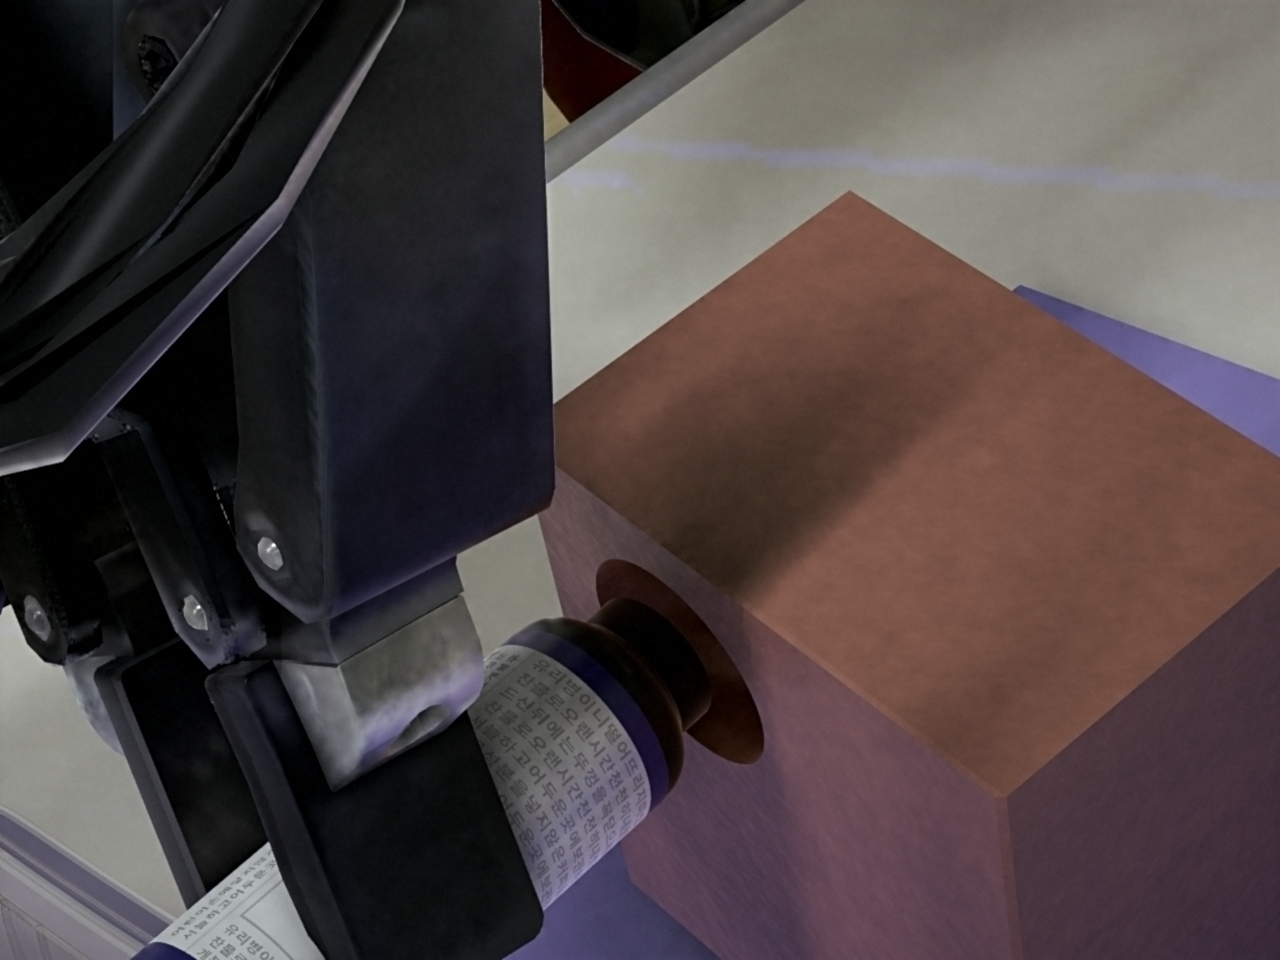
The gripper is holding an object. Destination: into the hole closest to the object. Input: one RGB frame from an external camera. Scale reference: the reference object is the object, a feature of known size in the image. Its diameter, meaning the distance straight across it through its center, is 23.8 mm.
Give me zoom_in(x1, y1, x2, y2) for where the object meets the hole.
zoom_in(420, 370, 840, 790)
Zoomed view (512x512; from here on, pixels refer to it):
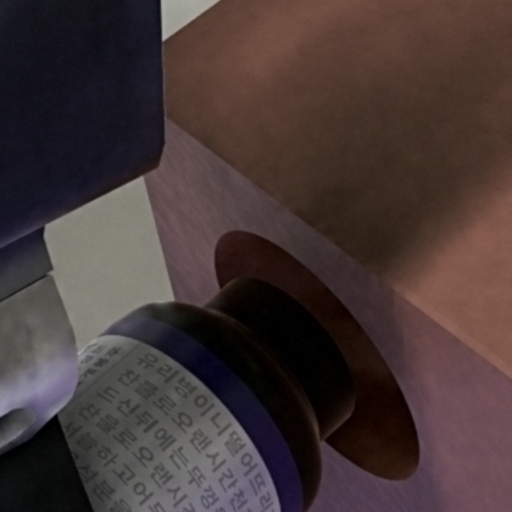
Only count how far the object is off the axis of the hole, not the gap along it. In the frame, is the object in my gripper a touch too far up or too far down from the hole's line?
up
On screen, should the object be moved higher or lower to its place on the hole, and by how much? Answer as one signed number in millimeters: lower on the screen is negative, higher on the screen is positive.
-1.9 mm
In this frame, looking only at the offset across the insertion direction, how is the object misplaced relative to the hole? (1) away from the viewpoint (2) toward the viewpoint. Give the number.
2
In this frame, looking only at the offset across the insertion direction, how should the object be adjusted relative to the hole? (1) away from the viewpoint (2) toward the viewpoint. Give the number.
1
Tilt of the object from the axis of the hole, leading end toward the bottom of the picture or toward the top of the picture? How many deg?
Up, 3°
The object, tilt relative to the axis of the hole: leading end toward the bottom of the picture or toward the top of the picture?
Up
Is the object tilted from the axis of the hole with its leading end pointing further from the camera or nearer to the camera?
Further
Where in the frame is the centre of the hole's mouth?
(315, 356)
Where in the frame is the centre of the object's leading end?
(287, 350)
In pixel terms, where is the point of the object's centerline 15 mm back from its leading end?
(172, 452)
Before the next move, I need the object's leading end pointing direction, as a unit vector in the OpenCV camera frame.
[0.67, -0.56, 0.49]
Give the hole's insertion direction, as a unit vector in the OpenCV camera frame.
[0.75, -0.56, 0.37]
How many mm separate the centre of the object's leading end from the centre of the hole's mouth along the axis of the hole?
2.4 mm
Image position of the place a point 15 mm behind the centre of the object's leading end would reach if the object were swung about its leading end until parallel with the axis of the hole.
(160, 449)
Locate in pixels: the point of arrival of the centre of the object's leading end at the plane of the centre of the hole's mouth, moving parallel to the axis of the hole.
(307, 335)
